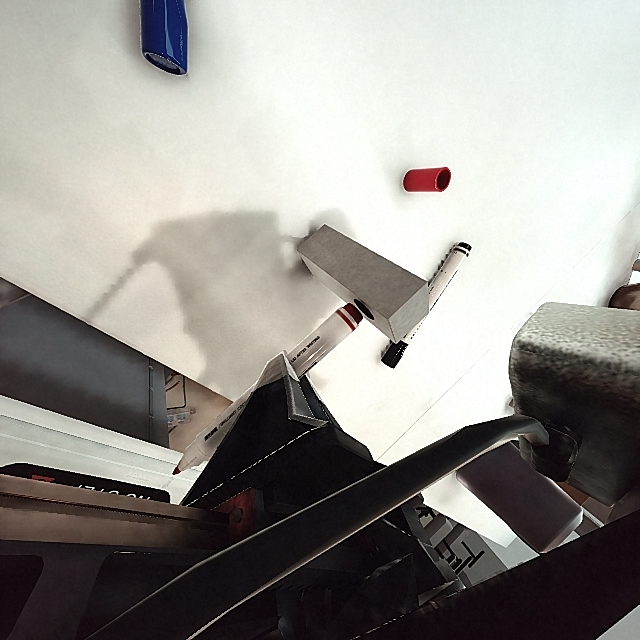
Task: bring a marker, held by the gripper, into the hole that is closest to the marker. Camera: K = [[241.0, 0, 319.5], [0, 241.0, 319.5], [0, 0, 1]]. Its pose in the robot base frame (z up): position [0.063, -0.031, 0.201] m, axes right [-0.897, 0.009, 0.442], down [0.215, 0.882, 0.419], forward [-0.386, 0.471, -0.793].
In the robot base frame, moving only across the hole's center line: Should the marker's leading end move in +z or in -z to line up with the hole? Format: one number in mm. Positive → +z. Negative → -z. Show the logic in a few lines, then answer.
Move down in the image ≈ 2.2 mm, along [-0.42, 0.61, 0.67]
Move away from the camera ≈ -2.6 mm, along [-0.38, 0.55, -0.74]
z: 2.2 × 0.67 + -2.6 × -0.74 = 3.4 mm
=> 3.4
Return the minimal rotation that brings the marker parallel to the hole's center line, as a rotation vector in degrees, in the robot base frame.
[1, -1, 0]
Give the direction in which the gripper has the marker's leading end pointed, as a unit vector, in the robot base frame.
[-0.83, -0.56, 0.02]
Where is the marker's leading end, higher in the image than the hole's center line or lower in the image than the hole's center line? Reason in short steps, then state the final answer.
Leading end at (356, 310), hole at (363, 309)
Gap along the axis ≈ 2.8 mm
Pushed straight in, it lands at (360, 307)
Its miss has a component of 3.9 px up in the image
Scale that way ≈ 1.77 px/mm
Offset = 3.9 / 1.77 = 2.2 mm
=> Higher
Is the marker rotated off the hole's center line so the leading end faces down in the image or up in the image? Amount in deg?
1° down
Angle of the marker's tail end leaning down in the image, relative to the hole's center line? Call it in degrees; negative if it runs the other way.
-1
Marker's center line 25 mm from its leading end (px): (324, 339)
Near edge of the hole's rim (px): (366, 307)
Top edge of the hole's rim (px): (353, 298)
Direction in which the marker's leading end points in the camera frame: [0.75, -0.66, 0.04]
